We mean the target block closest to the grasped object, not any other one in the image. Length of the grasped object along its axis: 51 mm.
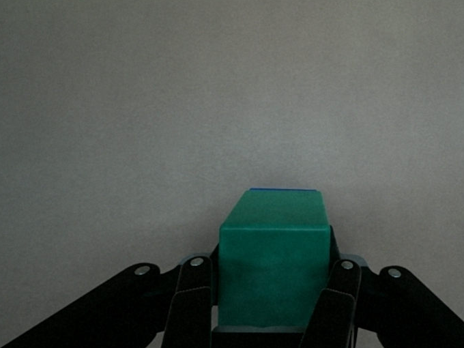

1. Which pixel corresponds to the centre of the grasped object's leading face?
(282, 227)

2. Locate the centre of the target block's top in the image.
(282, 225)

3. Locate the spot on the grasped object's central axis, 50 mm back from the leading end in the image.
(273, 281)

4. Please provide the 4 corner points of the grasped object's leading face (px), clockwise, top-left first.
(245, 189), (321, 190), (319, 265), (243, 265)

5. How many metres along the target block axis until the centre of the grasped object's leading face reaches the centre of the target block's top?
Can't tell exactly from nearly end-on: about 0.000 to 0.020 m. A side view would help.

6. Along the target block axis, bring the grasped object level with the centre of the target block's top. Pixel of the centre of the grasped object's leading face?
(281, 225)

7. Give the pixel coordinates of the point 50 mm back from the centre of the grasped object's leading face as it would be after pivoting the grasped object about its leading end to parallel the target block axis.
(287, 240)

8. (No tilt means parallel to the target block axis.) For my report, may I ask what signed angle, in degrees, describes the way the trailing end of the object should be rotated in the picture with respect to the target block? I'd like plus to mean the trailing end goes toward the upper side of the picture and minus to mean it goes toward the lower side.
+19°

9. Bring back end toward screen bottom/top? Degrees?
Toward screen top, 19°

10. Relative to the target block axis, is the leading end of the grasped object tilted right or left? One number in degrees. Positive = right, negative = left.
6

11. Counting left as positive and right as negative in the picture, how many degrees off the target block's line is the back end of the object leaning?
6°

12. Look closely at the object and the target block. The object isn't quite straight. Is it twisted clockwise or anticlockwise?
anticlockwise

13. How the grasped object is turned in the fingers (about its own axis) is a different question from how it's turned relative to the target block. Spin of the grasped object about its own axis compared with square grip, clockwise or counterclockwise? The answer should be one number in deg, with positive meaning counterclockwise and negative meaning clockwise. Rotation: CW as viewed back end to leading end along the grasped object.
1
